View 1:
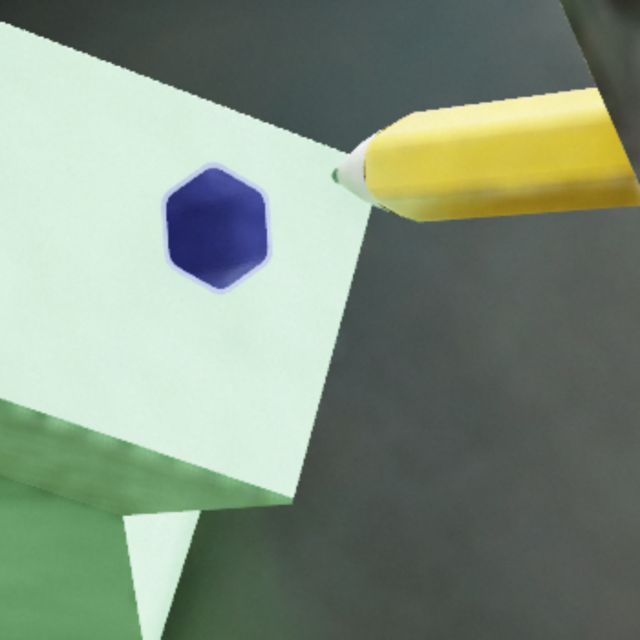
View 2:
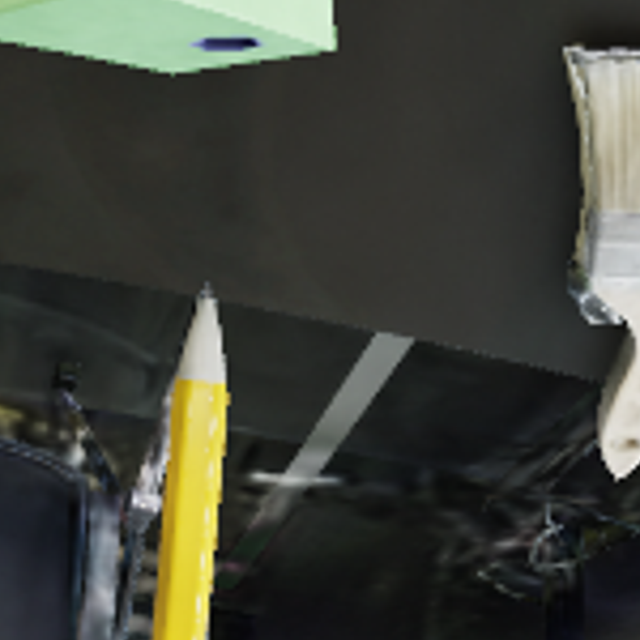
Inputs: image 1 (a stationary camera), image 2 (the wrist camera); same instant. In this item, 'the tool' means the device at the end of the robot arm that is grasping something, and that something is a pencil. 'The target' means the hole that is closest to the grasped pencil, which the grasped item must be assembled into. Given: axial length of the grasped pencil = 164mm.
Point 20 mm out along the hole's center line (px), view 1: (324, 204)
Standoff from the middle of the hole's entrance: 33.5 mm
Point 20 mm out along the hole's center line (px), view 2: (234, 184)
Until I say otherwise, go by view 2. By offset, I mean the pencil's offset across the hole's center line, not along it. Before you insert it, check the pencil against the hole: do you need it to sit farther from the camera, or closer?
Farther
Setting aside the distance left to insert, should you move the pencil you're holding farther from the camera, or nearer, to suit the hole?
Farther
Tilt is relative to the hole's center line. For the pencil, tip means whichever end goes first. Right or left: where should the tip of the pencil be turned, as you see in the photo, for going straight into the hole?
left
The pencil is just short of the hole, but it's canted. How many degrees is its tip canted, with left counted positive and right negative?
-6°
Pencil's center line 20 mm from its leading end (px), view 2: (197, 426)
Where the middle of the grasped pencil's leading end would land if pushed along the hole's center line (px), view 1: (152, 219)
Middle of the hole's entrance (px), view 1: (217, 228)
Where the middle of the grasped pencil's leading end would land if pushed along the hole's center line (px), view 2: (196, 38)
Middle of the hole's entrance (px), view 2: (227, 43)
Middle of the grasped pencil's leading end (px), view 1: (335, 176)
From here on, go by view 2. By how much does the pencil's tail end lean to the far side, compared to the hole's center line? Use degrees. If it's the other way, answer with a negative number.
0
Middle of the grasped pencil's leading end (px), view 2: (208, 280)
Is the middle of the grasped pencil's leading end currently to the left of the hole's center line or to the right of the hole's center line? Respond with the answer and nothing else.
Left
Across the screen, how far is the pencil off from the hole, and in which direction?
4.1 mm to the left
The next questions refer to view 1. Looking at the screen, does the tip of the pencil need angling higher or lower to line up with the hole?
Lower
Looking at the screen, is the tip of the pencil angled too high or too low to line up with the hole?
Too high
